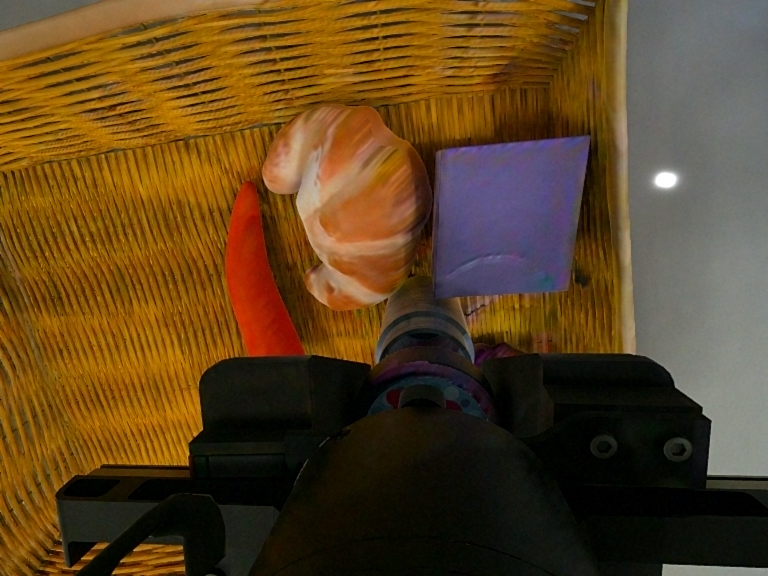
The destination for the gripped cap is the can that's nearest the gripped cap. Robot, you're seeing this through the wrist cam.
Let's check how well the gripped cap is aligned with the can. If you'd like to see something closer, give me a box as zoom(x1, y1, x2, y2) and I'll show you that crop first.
zoom(320, 260, 560, 500)
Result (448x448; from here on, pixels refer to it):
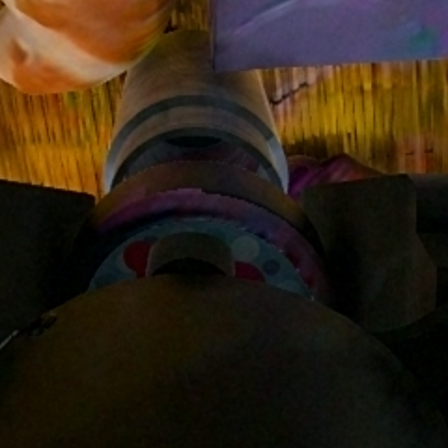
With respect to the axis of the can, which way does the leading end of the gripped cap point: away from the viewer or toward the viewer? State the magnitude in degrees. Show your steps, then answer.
Leading end at [197, 283]
10 mm back along its center line: [197, 309]
If it were straight, that would be at [198, 314]
The difference has a component of 5.1 px toward the viewer
At about 4.83 px/mm, that's 5.1 / 4.83 = 1.1 mm
Its back end leans asin(1.1 / 10) = 6° that way, so its leading end points away from the viewer
Final answer: 6° away
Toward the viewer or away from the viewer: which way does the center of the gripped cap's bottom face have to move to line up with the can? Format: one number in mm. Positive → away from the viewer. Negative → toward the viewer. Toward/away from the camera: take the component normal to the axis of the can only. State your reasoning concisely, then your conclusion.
Leading end at [197, 283], can at [196, 209]
Gap along the axis ≈ 28.5 mm
Pushed straight on, it lands at [195, 211]
Its miss has a component of 1.9 px away from the viewer
Scale that way ≈ 3.99 px/mm
Offset = 1.9 / 3.99 = 0.5 mm
Final answer: -0.5
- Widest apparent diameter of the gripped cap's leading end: 260 px
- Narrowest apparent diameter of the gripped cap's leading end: 238 px
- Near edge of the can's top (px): [193, 125]
